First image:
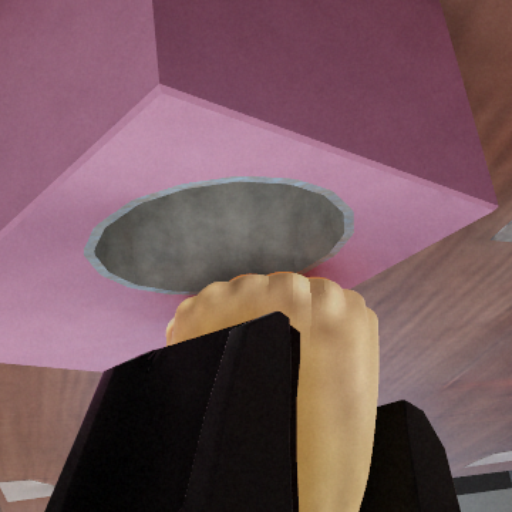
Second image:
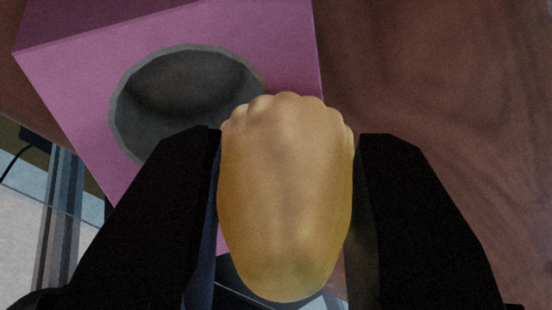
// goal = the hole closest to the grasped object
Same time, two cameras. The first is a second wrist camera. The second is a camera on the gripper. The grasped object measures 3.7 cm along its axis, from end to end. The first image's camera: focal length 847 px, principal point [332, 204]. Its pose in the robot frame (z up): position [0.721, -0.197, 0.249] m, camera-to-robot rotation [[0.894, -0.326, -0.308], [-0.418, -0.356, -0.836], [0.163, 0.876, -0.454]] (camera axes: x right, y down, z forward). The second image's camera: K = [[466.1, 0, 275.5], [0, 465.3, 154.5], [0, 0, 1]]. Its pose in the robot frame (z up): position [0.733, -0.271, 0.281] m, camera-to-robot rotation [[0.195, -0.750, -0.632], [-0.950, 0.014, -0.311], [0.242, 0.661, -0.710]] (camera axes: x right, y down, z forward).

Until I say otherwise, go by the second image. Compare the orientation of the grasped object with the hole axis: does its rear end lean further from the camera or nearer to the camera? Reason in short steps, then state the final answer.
If it were straight, the grasped object would be seen about 44° from end-on
It's seen about 39° from end-on
Its rear end leans 44 - 39 = 5° nearer to the camera, so its leading end points further from the camera
Answer: Nearer
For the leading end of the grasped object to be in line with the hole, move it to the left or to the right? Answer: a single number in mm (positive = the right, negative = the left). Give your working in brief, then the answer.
Leading end at [283, 148], hole at [192, 117]
Gap along the axis ≈ 5.8 mm
Pushed straight in, it lands at [277, 132]
Its miss has a component of 76.8 px to the right
Scale that way ≈ 4.46 px/mm
Offset = 76.8 / 4.46 = 17.2 mm
Answer: -17.2
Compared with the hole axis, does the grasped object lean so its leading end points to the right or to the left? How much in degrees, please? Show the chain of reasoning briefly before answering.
Leading end at [283, 148]
30 mm back along its center line: [283, 255]
If it were straight, that would be at [326, 257]
The difference has a component of 40.8 px to the left
At about 5.62 px/mm, that's 40.8 / 5.62 = 7.3 mm
Its rear end leans asin(7.3 / 30) = 14° that way, so its leading end points to the right
Answer: 14 degrees right
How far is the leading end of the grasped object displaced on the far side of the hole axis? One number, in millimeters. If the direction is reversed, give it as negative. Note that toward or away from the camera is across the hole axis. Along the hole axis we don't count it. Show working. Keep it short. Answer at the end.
The second image: leading end at [283, 148], hole at [192, 117]
The first image: leading end at [273, 329], hole at [223, 243]
Let g be the gap along the axis, d the offset away from the second image's camera, and s the offset to the right in the second image
s ≈ 17.2 mm
In the second image it looks 10.5 mm out along the axis: 0.61 g + 0.78 d - 0.11 s = 10.5
In the first image it looks 13.7 mm out along the axis: 0.9 g + 0.33 d + 0.28 s = 13.7
Solving: g = 5.7 mm, d = 11.5 mm
Answer: 11.5
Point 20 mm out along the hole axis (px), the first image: [240, 391]
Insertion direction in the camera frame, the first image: [-0.16, -0.88, 0.45]
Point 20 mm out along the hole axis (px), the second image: [205, 182]
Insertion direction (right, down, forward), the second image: [-0.24, -0.66, 0.71]
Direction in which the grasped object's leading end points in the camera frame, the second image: [0.01, -0.63, 0.77]
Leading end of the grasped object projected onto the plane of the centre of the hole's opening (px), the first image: [268, 293]
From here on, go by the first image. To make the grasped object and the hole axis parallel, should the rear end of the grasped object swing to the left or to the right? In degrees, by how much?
6 degrees right
